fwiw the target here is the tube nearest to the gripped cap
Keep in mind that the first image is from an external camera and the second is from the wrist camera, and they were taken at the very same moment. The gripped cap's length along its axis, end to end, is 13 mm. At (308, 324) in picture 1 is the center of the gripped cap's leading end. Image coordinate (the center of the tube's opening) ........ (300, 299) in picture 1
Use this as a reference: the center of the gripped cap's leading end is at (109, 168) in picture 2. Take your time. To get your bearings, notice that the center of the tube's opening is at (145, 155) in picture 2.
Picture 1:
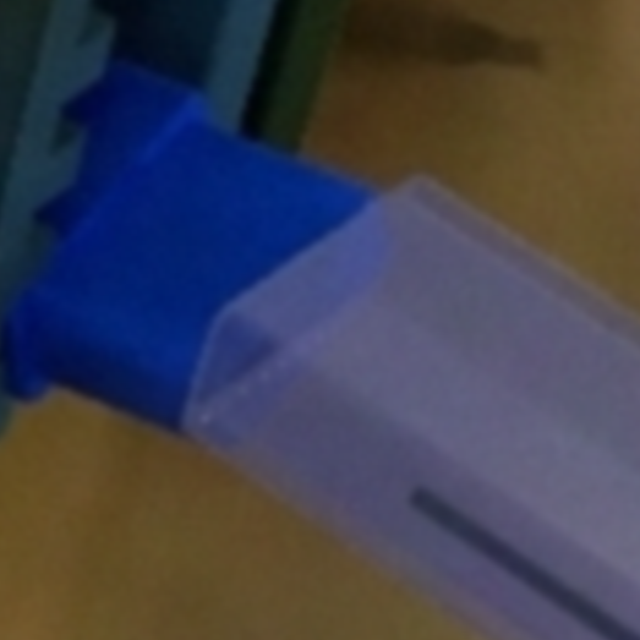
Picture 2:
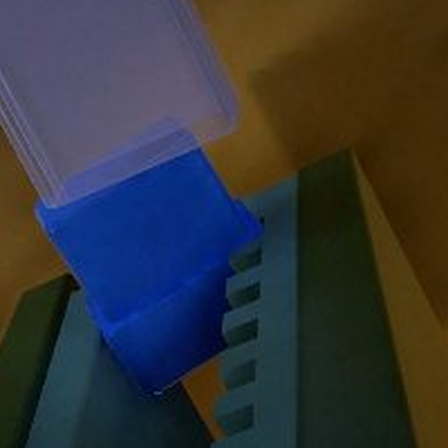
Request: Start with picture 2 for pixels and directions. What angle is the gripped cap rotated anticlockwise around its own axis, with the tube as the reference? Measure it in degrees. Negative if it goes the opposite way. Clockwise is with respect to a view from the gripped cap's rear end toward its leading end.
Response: -17.7
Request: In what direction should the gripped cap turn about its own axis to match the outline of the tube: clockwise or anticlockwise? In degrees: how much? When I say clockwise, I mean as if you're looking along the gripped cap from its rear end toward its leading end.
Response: 17.7 degrees anticlockwise
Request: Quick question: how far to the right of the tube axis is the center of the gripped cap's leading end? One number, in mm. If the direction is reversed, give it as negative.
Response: -2.0
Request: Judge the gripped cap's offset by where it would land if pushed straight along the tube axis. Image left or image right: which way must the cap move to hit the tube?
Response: Image right
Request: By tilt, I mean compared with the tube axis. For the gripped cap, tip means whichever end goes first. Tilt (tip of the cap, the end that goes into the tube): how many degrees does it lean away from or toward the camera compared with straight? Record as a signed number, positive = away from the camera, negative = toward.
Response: -13.0°
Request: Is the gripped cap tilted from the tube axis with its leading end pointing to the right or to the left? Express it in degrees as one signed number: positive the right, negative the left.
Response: -4.3
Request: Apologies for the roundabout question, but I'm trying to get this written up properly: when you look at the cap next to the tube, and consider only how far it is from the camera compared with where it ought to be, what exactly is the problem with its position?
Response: It's too far from the camera
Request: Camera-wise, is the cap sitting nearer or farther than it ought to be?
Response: farther
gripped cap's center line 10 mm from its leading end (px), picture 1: (47, 221)
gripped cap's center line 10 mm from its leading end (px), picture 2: (194, 298)
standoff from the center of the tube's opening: 0.9 mm
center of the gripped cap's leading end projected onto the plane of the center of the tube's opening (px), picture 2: (102, 154)
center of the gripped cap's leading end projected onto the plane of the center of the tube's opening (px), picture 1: (330, 339)
